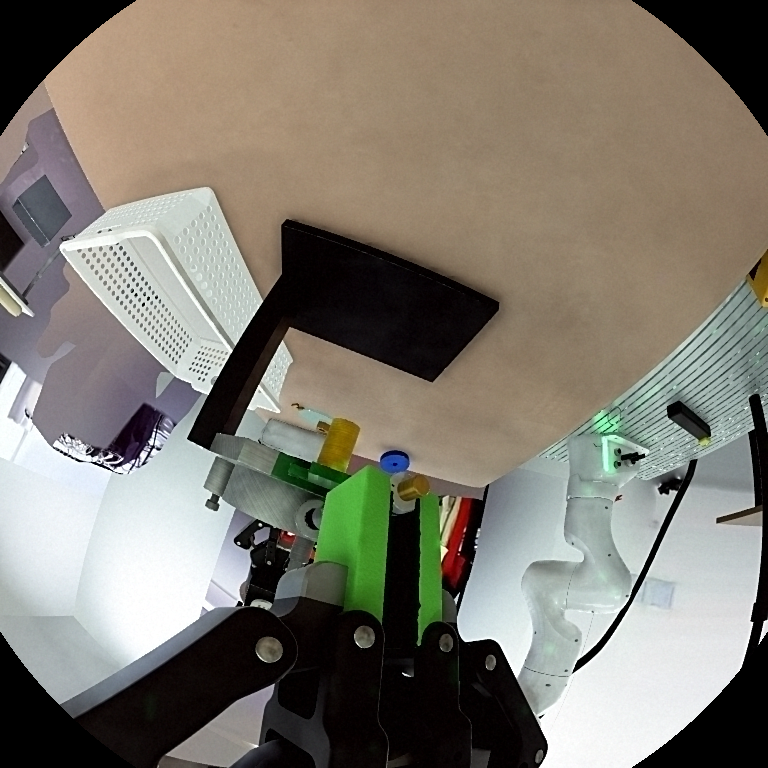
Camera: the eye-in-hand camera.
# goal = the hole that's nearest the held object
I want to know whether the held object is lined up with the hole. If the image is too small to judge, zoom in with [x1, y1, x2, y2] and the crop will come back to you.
[260, 470, 360, 570]
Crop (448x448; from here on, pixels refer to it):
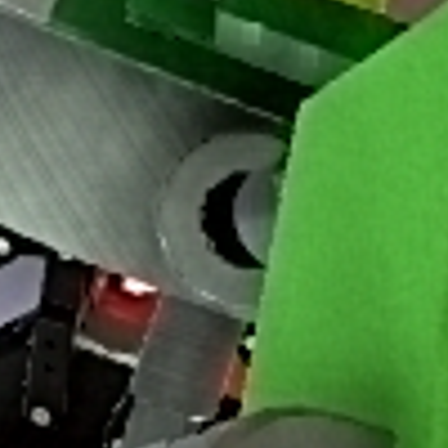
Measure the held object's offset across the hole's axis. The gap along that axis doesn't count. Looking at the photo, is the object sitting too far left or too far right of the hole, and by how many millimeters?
Too far right, 2.1 mm
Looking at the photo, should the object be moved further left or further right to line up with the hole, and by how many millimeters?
Further left, 2.1 mm
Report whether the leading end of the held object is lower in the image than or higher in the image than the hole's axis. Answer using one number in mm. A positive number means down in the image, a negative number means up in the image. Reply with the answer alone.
-0.5
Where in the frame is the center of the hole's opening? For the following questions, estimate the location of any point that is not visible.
(249,219)
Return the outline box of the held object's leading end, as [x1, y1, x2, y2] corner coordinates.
[231, 164, 330, 271]
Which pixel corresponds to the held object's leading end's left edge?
(231,211)
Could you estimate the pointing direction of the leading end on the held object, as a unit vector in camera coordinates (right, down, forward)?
[-0.60, 0.47, 0.64]
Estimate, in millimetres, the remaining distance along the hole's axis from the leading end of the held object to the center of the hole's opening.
Hard to tell from nearly end-on: roughly 23 to 40 mm. A look from the side would help.
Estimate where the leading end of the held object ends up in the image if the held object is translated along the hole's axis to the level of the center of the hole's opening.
(268,216)
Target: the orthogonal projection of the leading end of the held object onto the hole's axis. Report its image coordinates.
(258,221)
